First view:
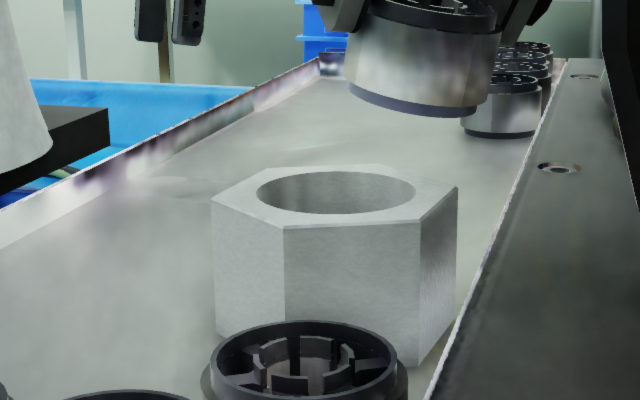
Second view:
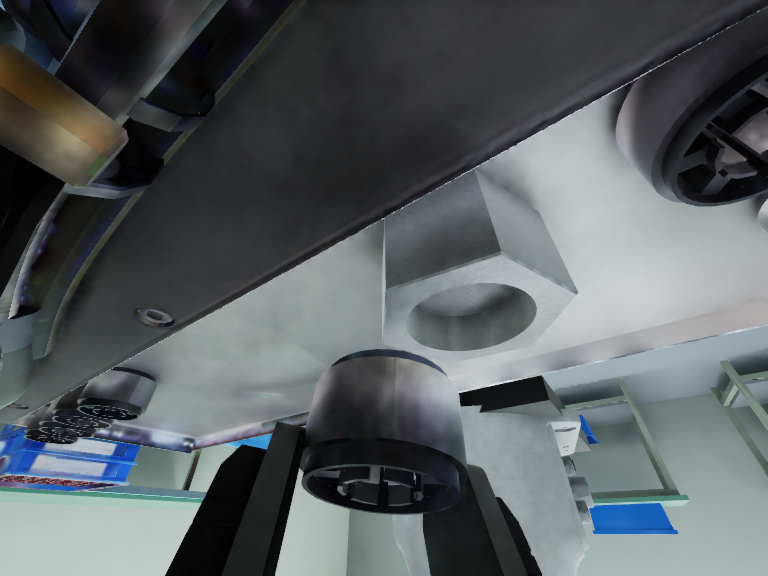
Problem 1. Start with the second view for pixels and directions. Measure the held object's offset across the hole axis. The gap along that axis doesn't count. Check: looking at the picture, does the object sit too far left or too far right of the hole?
Too far left
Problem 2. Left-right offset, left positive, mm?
24.2 mm
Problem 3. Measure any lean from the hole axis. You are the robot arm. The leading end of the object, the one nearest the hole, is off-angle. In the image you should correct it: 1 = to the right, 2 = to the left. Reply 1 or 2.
2
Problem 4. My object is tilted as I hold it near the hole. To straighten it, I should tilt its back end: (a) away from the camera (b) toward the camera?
a
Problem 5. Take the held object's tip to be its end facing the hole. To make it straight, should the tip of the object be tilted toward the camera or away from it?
The tip should be tilted 11° toward the camera.
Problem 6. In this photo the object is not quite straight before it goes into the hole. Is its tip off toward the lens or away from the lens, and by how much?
Away from the lens, 11°
